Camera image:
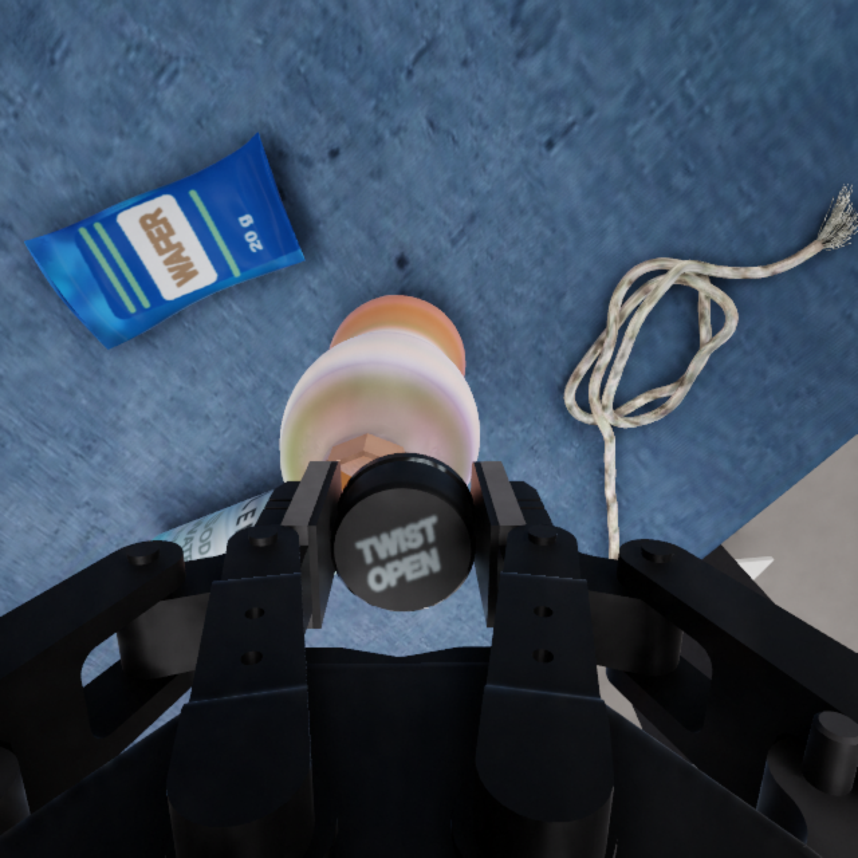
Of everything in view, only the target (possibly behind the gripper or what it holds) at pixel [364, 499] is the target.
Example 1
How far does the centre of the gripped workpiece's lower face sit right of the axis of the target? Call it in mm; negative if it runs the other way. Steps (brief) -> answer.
Leading end at [406, 517], target at [364, 499]
Gap along the axis ≈ 16.2 mm
Pushed straight on, it lands at [407, 489]
Its miss has a component of 41.2 px right
Scale that way ≈ 3.84 px/mm
Offset = 41.2 / 3.84 = 10.7 mm
So: +10.7
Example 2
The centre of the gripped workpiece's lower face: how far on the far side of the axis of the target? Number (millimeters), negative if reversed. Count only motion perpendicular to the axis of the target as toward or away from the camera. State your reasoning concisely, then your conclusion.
Leading end at [406, 517], target at [364, 499]
Gap along the axis ≈ 16.2 mm
Pushed straight on, it lands at [407, 489]
Its miss has a component of 14.4 px toward the camera
Scale that way ≈ 3.51 px/mm
Offset = 14.4 / 3.51 = 4.1 mm
So: -4.1
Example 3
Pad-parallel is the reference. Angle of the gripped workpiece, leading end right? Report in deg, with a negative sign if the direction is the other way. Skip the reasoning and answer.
0
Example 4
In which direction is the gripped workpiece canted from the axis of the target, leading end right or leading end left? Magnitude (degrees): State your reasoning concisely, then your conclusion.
Leading end at [406, 517]
10 mm back along its center line: [405, 537]
If it were straight, that would be at [405, 537]
The difference has a component of 0.0 px left
At about 4.5 px/mm, that's 0.0 / 4.5 = 0.0 mm
Its back end leans asin(0.0 / 10) = 0° that way
So: 0 deg
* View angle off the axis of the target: 25 deg
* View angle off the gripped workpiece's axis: 25 deg
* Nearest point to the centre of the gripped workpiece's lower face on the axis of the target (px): [359, 528]
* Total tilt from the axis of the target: 1 deg
